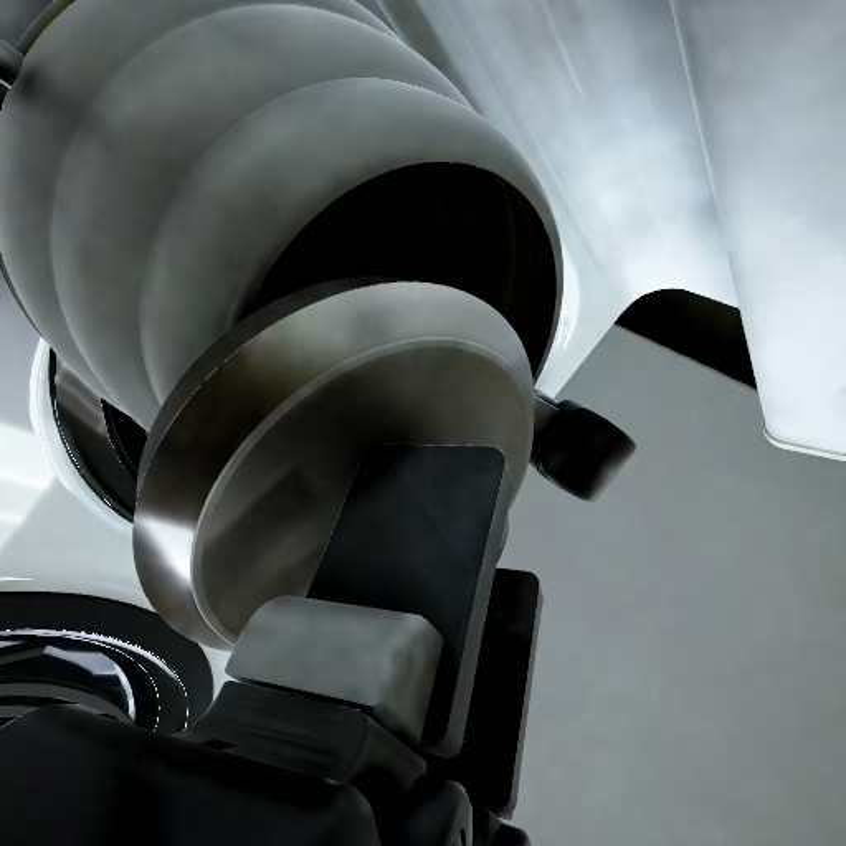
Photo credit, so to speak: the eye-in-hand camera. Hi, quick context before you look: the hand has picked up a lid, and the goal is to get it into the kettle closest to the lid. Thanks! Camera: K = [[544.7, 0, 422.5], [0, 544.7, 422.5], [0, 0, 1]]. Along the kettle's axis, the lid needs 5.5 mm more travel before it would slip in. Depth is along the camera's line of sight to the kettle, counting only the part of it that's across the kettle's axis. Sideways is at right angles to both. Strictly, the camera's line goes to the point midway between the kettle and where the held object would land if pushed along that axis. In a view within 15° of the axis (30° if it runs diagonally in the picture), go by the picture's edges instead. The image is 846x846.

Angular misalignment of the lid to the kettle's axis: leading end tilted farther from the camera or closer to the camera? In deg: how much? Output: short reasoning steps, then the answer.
Leading end at [346, 462]
10 mm back along its center line: [370, 490]
If it were straight, that would be at [371, 490]
The difference has a component of 0.4 px closer to the camera
At about 3.37 px/mm, that's 0.4 / 3.37 = 0.1 mm
Its tail end leans asin(0.1 / 10) = 1° that way, so its leading end points farther from the camera
=> Farther, 1 degree
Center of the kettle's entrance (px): [418, 361]
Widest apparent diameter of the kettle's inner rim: 384 px
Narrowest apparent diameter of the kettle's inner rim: 278 px
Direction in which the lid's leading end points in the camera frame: [-0.55, -0.50, 0.66]
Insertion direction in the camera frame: [-0.56, -0.50, 0.66]
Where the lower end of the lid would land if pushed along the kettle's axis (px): [334, 448]
